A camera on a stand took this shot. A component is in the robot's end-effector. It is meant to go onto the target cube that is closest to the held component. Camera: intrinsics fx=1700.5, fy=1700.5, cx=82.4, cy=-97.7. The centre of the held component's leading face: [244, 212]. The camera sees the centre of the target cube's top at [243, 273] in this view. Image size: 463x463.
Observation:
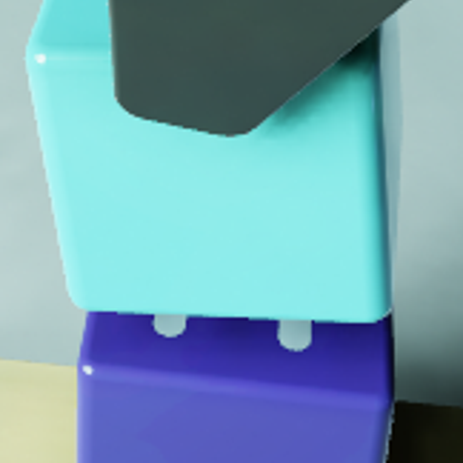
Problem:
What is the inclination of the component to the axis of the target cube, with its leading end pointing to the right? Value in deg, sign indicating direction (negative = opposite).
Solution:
+8
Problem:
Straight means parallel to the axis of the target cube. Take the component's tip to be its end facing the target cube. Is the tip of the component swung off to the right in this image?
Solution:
Yes.
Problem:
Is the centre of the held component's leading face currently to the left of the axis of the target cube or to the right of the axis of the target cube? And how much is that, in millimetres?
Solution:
0.4 mm left
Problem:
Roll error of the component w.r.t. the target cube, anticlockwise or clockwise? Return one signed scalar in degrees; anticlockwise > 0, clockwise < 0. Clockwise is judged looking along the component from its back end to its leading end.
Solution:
-3
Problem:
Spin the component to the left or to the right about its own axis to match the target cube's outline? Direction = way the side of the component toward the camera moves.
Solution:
Right
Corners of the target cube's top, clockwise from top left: [113, 162], [393, 189], [397, 405], [73, 369]
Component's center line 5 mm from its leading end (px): [239, 172]
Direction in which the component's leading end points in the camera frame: [0.13, 0.85, 0.51]
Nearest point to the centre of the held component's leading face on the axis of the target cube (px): [248, 215]
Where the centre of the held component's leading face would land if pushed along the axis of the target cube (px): [239, 270]
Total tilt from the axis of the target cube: 8 degrees
